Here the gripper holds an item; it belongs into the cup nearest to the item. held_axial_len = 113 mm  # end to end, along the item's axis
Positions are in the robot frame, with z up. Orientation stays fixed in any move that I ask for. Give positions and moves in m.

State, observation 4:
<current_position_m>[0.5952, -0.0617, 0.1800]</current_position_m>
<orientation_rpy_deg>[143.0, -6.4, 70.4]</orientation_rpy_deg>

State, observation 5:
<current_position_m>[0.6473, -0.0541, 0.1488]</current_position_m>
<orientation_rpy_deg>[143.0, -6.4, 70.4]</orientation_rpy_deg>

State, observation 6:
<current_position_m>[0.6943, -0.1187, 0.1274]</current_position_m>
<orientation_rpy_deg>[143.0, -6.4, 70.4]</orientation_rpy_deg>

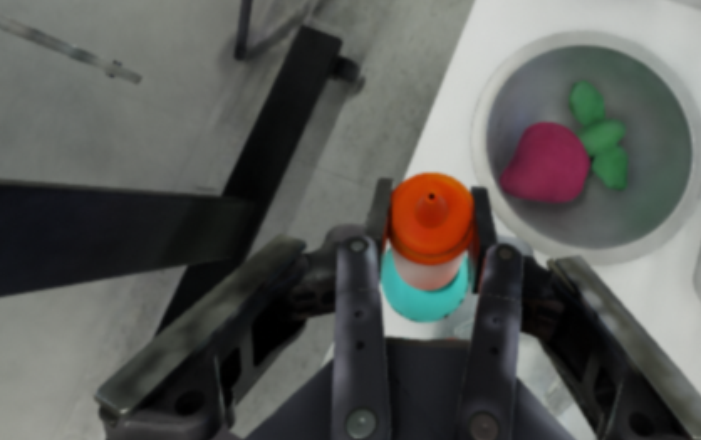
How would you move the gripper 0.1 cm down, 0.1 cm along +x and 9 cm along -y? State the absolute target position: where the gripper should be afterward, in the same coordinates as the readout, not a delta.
[0.6953, -0.2087, 0.1264]
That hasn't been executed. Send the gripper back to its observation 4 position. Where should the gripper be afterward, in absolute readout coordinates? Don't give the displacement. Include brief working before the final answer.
Now at [0.6943, -0.1187, 0.1274]
Move by [-0.0991, 0.0570, 0.0526]
x: 0.6943 - 0.0991 = 0.5952
y: -0.1187 + 0.0570 = -0.0617
z: 0.1274 + 0.0526 = 0.1800
Final answer: [0.5952, -0.0617, 0.1800]
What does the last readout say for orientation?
[143.0, -6.4, 70.4]
